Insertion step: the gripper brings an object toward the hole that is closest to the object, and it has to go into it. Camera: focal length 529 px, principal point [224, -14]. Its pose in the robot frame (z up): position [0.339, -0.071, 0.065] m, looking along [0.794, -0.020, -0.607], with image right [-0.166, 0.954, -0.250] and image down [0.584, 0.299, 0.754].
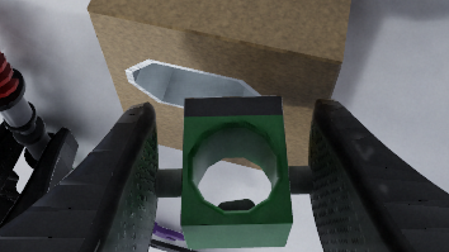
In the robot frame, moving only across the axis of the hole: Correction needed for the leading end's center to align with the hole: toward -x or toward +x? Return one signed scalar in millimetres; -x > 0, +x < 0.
-15.1
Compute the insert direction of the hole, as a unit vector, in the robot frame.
[0.00, 0.00, -1.00]
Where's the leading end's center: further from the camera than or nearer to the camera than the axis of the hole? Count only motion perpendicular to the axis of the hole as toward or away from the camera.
Nearer
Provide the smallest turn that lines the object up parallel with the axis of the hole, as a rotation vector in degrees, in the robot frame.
[15, 2, 0]
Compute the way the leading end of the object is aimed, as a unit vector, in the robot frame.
[0.04, -0.26, -0.96]
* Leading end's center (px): [232, 114]
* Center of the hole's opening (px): [197, 92]
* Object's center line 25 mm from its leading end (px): [236, 225]
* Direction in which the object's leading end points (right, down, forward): [-0.02, -0.78, 0.62]
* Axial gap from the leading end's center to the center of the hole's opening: 10.0 mm
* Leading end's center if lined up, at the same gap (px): [186, 125]
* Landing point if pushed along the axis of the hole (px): [242, 78]
